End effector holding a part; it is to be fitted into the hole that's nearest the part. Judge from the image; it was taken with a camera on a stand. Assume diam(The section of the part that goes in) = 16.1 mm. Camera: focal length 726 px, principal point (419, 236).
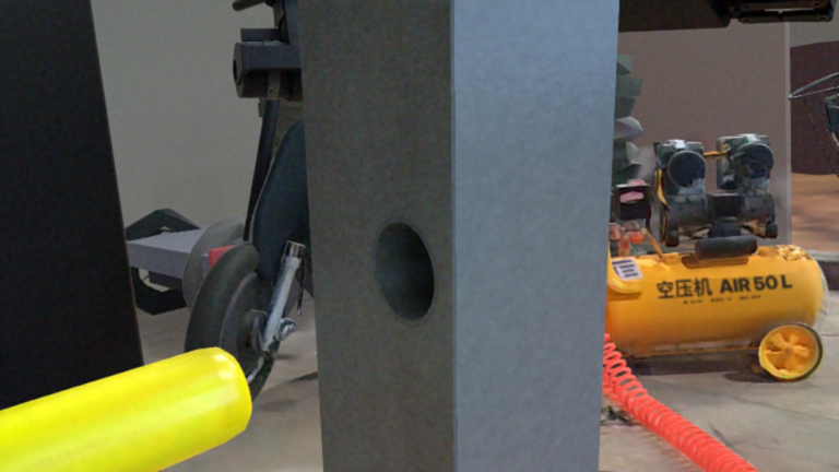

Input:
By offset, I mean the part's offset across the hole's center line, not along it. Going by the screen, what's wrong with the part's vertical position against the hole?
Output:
It's low
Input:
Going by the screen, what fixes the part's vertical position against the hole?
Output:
Bring it higher
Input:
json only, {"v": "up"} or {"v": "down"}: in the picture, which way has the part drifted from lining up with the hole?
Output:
{"v": "down"}
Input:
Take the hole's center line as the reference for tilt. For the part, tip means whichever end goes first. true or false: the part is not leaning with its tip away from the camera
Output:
true
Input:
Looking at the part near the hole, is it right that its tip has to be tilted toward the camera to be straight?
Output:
No
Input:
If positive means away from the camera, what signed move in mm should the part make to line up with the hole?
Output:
-3.5 mm
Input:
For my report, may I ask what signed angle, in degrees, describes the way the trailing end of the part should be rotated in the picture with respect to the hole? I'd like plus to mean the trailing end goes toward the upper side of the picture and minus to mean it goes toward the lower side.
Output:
+4°
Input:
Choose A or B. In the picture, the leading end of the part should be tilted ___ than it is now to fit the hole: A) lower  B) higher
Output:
A
